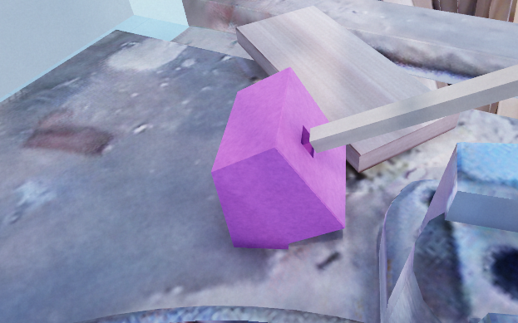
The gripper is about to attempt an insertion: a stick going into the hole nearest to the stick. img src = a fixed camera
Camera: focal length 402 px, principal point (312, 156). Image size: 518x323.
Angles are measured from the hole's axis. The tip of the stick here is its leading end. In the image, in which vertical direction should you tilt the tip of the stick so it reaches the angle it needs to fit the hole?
Down
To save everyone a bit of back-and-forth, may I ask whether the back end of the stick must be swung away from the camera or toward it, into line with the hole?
Toward
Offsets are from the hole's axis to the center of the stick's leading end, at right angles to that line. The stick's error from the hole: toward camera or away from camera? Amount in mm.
Toward camera, 5 mm.
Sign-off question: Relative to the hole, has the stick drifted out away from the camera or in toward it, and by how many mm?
In toward the camera, 5 mm
